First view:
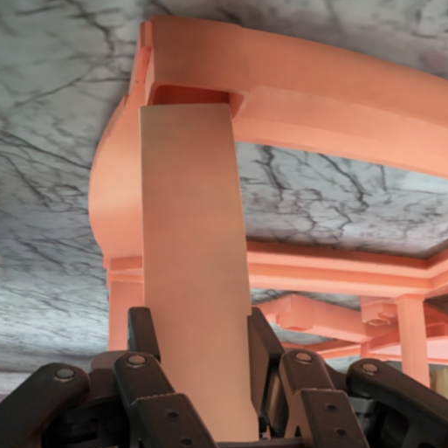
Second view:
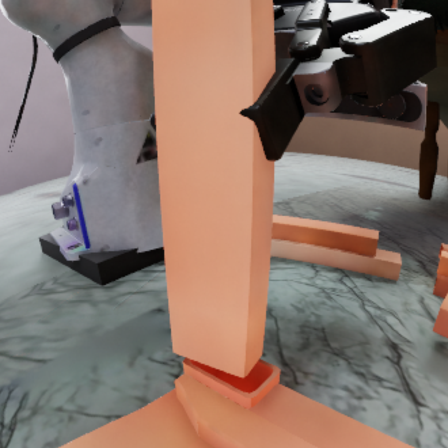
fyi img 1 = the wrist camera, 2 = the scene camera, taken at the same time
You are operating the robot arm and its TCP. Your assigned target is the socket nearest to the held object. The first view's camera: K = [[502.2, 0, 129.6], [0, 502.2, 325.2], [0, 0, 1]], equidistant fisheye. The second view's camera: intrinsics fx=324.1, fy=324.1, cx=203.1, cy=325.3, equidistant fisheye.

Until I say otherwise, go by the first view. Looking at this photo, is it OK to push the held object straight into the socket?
Not yet. Turn the held object 11 deg clockwise, as seen from its back end. Shift the held object 5.6 mm to the right and 1.5 mm toward the viewer. Then slide it straight in.
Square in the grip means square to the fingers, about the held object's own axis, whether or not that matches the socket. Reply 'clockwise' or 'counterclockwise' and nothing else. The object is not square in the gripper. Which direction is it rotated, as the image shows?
counterclockwise
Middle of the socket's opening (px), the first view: (197,103)
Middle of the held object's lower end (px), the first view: (184,118)
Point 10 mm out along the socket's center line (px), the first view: (198,122)
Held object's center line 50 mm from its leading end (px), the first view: (192,228)
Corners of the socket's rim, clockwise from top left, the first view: (156,83), (247,94), (233,121), (149,112)
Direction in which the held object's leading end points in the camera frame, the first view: [-0.01, -0.97, 0.23]
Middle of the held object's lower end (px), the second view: (217,352)
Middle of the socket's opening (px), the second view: (230,365)
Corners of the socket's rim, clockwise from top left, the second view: (186,361), (214,340), (277,369), (250,396)
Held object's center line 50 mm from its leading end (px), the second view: (217,243)
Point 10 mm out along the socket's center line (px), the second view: (230,348)
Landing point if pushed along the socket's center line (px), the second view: (218,364)
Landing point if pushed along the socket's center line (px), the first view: (183,105)
